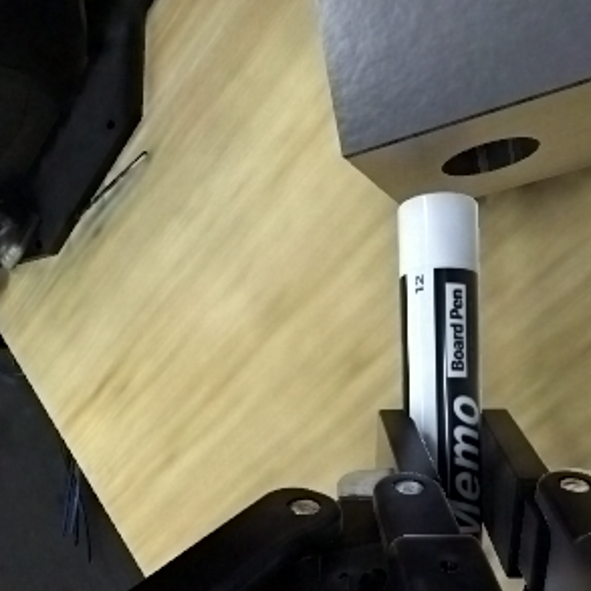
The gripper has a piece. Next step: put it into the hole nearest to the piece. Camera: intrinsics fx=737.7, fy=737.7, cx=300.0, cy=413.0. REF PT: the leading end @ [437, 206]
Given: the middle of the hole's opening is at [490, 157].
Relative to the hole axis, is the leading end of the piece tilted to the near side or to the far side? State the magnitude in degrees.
7 deg to the far side
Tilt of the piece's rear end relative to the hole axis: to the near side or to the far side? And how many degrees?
7 deg to the near side
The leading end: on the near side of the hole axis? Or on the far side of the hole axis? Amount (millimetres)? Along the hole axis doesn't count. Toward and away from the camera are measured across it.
6 mm to the near side
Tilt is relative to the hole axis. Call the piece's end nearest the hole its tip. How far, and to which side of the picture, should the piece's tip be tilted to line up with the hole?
8° to the left
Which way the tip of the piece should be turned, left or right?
It should be turned to the left.
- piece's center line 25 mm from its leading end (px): [439, 312]
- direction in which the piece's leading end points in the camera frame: [0.00, -1.00, 0.10]
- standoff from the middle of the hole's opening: 10 mm
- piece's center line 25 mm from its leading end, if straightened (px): [456, 312]
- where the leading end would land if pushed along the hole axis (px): [429, 165]
